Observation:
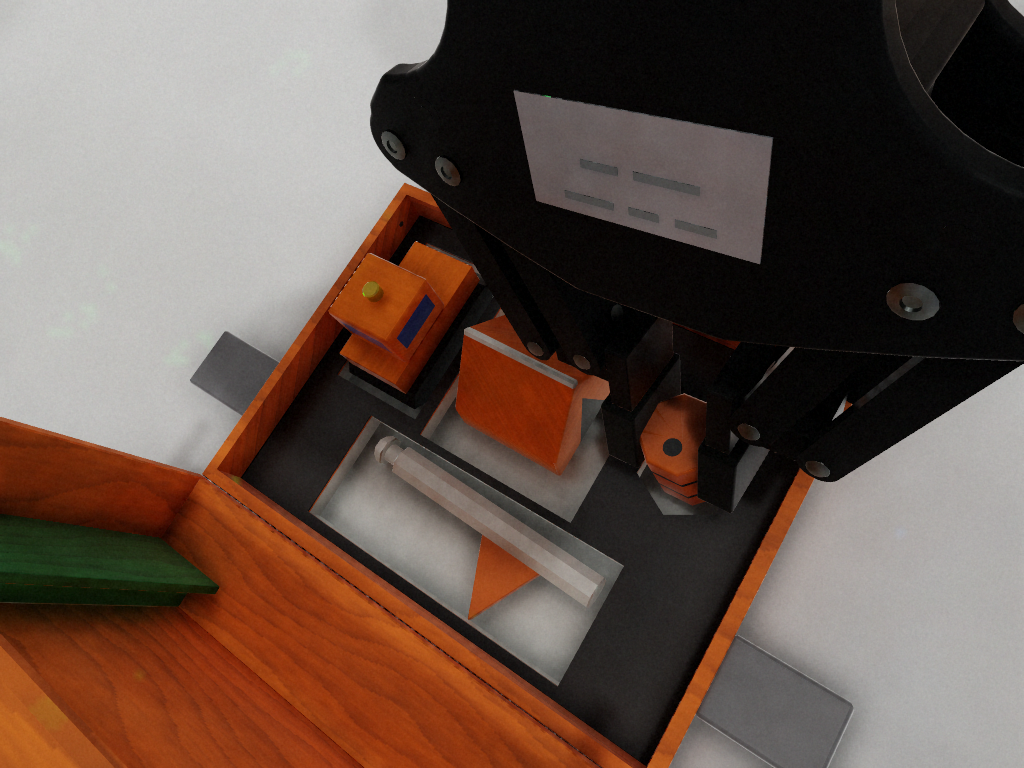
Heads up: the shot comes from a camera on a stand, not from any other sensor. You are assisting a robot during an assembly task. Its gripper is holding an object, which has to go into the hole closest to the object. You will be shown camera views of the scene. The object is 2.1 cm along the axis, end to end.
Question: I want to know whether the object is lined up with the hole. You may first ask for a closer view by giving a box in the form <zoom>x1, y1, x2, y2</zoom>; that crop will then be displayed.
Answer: <zoom>550, 340, 770, 560</zoom>
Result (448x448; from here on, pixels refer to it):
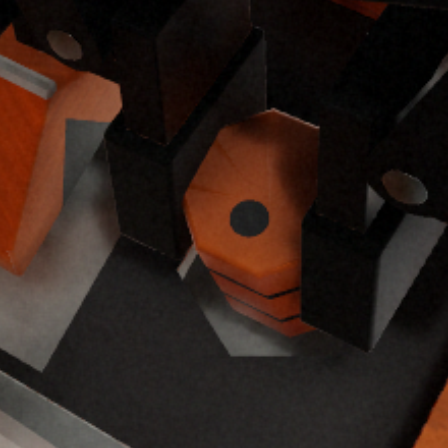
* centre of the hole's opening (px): (278, 267)
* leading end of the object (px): (296, 260)
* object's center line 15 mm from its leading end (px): (274, 211)
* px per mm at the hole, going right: 10.0
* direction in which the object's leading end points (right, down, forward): [0.36, 0.41, 0.84]

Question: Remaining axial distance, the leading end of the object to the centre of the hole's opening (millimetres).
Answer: Can't tell exactly when looking along the axis: about 0 to 14 mm. A look from the side would settle it.
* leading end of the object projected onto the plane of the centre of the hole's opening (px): (296, 264)

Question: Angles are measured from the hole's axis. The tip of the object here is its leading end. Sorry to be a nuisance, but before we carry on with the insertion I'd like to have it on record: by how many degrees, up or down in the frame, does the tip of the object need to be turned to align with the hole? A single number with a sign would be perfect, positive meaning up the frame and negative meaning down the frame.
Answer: +5°

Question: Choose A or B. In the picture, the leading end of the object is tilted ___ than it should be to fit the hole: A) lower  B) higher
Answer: A

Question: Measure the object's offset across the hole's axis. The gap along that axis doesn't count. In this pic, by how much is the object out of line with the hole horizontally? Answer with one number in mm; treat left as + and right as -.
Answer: -1.8 mm

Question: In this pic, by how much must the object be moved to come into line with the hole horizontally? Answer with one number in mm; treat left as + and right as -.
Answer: +1.8 mm

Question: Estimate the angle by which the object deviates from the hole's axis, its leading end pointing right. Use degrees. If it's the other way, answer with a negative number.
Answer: 7

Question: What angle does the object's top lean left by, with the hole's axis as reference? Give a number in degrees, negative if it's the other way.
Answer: 7
